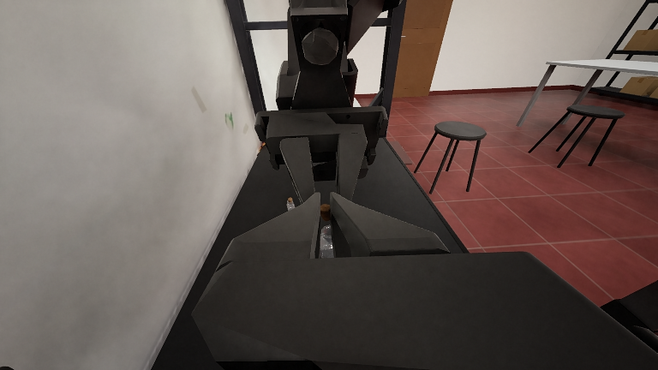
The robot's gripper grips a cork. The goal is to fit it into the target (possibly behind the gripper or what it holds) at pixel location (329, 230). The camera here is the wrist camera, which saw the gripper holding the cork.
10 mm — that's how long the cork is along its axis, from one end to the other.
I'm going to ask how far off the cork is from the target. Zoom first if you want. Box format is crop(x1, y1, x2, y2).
crop(260, 160, 360, 260)
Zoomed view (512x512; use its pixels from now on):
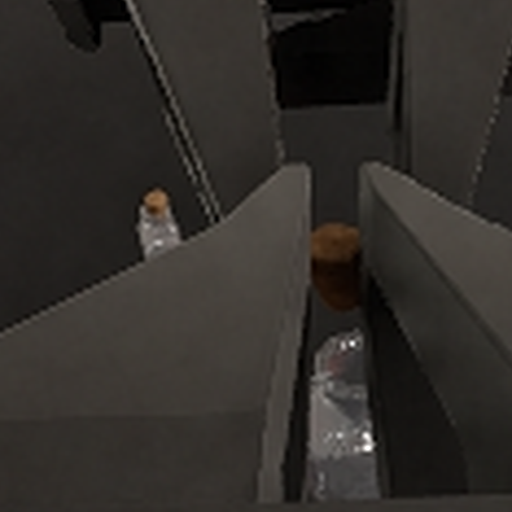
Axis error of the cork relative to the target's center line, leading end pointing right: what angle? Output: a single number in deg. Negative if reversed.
+7
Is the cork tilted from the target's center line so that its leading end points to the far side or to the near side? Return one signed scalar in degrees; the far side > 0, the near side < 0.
-4
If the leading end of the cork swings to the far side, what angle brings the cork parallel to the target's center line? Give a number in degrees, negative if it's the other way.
+4
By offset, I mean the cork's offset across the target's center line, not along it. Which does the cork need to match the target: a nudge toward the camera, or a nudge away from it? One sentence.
It needs a nudge toward the camera.
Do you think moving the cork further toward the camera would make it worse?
No
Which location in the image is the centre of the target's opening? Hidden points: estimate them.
(355, 361)
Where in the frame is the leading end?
(344, 301)
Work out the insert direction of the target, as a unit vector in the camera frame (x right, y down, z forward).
[0.03, 0.80, 0.60]
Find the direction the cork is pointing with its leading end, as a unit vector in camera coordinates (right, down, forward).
[0.15, 0.83, 0.53]
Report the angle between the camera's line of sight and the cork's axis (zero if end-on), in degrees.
48
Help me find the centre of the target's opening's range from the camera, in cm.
12.5 cm
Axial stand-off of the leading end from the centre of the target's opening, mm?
4 mm
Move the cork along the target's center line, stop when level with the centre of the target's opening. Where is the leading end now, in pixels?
(345, 322)
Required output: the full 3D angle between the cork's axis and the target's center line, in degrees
8
